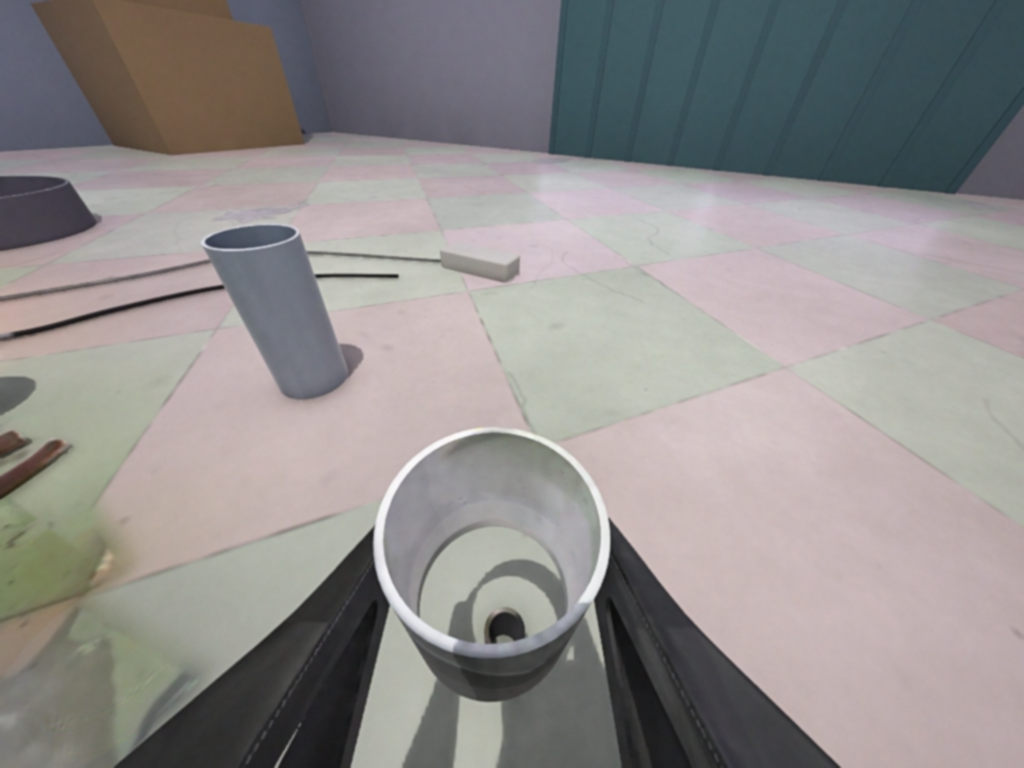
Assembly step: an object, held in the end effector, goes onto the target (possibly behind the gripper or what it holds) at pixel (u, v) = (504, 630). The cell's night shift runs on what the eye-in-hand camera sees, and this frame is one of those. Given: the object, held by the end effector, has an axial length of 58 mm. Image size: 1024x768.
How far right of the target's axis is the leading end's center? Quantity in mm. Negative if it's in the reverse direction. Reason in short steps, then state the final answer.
Leading end at (493,596), target at (504,630)
Gap along the axis ≈ 44.6 mm
Pushed straight on, it lands at (493,634)
Its miss has a component of 11.0 px left
Scale that way ≈ 2.31 px/mm
Offset = 11.0 / 2.31 = 4.8 mm
=> -4.8
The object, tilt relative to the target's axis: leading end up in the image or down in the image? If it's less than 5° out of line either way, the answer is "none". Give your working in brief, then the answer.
Leading end at (493,596)
50 mm back along its center line: (493,529)
If it were straight, that would be at (492,524)
The difference has a component of 4.8 px down in the image
At about 3.81 px/mm, that's 4.8 / 3.81 = 1.3 mm
Its rear end leans asin(1.3 / 50) = 1° that way, so its leading end points up in the image
=> none
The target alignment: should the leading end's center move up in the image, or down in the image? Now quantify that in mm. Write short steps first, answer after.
Leading end at (493,596), target at (504,630)
Gap along the axis ≈ 44.6 mm
Pushed straight on, it lands at (493,634)
Its miss has a component of 4.7 px down in the image
Scale that way ≈ 2.77 px/mm
Offset = 4.7 / 2.77 = 1.7 mm
=> Up, 1.7 mm
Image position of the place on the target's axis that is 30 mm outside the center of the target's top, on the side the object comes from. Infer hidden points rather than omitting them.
(506,606)
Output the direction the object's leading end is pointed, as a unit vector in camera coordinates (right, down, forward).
[-0.04, 0.75, 0.66]
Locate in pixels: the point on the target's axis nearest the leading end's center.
(507,591)
